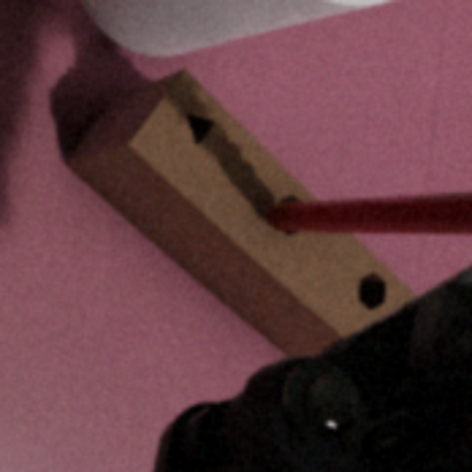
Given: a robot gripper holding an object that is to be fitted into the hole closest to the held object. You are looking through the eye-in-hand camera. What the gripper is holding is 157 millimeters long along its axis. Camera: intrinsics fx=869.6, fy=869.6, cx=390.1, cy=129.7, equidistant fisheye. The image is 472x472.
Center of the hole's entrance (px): (290, 214)
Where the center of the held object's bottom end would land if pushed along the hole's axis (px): (273, 217)
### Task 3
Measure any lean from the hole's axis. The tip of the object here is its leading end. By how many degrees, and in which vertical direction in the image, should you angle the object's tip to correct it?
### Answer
2° down
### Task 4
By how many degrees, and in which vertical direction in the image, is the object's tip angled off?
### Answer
2° up
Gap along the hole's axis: 3.3 mm
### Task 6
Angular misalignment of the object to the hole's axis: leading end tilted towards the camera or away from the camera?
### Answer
Away
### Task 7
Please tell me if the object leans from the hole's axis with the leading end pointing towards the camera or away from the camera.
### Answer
Away
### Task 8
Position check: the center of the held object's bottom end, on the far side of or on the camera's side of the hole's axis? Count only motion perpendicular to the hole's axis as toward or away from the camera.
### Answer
Camera's side
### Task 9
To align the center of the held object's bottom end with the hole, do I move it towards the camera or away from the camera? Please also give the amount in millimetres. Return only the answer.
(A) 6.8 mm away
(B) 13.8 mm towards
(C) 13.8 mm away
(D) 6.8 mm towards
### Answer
A
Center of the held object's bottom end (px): (279, 216)
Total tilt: 13 deg
